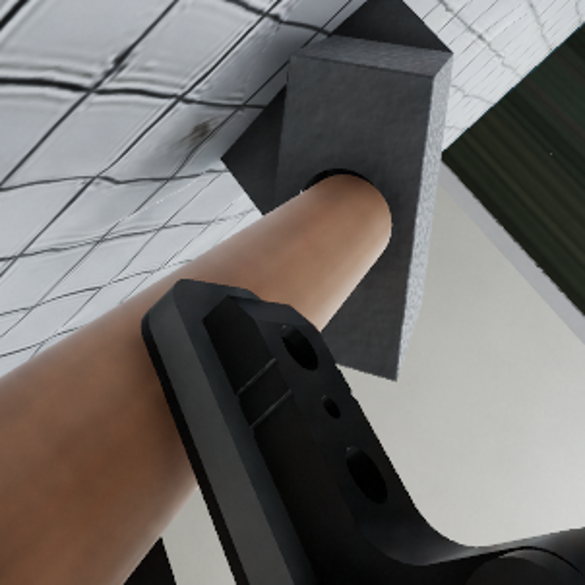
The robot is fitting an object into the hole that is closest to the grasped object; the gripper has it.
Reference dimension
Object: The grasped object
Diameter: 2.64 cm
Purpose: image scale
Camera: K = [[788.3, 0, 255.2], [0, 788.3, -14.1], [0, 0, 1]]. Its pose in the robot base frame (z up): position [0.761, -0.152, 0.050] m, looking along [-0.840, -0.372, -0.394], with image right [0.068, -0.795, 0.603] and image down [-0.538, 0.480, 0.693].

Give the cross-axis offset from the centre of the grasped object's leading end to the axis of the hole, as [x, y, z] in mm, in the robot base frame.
[-0.9, 1.7, -1.9]
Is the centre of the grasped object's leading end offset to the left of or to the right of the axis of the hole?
Right
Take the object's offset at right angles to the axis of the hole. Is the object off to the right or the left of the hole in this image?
The right
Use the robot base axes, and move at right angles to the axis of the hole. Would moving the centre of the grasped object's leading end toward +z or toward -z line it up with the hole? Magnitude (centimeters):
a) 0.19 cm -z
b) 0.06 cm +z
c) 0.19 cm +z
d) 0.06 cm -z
a
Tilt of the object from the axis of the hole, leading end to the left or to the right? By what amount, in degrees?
1° right
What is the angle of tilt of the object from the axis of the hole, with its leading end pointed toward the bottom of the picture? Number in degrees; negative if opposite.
+6
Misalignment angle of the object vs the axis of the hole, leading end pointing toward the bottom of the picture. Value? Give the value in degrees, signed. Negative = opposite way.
+6
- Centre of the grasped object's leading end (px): (346, 220)
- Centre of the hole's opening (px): (341, 213)
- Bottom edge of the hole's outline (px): (341, 258)
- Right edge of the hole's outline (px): (387, 218)
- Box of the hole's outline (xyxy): [298, 168, 387, 258]
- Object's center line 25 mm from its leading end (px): (324, 240)
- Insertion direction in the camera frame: [0.33, -0.04, 0.94]
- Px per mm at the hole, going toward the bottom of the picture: 3.3
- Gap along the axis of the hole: 0.49 cm
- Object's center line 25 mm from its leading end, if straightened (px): (325, 250)
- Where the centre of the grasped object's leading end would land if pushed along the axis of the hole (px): (350, 214)
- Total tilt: 6°
